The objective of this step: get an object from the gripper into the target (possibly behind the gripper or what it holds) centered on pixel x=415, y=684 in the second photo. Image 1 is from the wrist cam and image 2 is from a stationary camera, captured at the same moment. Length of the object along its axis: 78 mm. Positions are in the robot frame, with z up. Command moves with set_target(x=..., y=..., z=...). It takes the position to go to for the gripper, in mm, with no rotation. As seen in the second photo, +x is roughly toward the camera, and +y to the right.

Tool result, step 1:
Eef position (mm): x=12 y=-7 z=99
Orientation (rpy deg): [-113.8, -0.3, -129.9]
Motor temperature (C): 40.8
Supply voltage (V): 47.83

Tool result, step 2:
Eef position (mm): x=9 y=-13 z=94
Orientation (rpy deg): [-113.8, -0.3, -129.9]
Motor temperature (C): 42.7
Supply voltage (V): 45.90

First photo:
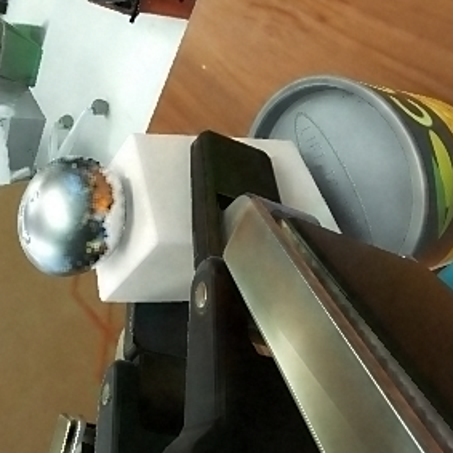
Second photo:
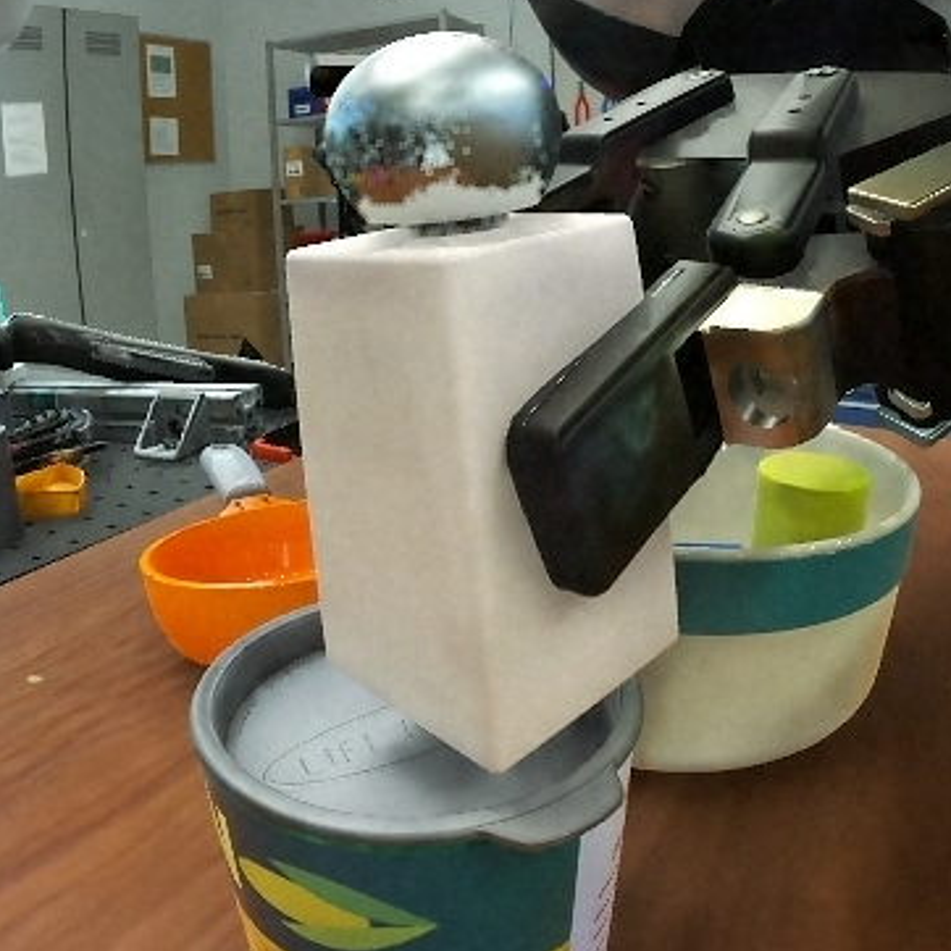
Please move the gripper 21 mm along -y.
set_target(x=9, y=-34, z=94)

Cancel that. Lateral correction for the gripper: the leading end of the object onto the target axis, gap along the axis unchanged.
set_target(x=5, y=-26, z=94)
